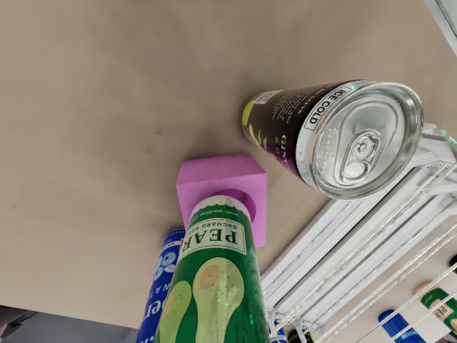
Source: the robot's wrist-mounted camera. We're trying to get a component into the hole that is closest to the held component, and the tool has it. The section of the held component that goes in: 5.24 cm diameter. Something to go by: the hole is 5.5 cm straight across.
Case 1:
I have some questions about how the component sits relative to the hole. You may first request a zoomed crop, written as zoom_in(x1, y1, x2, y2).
zoom_in(160, 113, 390, 343)
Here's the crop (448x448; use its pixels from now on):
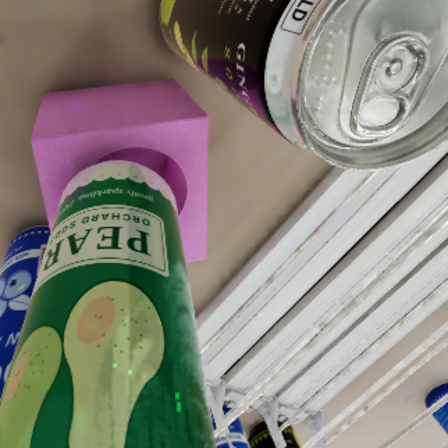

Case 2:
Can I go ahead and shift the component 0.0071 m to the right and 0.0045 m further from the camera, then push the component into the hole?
Not yet. Swing the component's tail end 9.0° to the right, pivoting on its leading end. Then make that move, and slide it straight in.
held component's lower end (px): (118, 201)
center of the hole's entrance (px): (133, 197)
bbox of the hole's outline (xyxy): [76, 147, 187, 241]
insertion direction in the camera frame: [-0.15, -0.37, 0.92]
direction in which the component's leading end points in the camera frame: [0.00, -0.43, 0.90]
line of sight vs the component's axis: 39.9°
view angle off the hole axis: 36.8°
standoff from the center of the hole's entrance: 0.0067 m
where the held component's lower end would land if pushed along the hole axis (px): (117, 193)
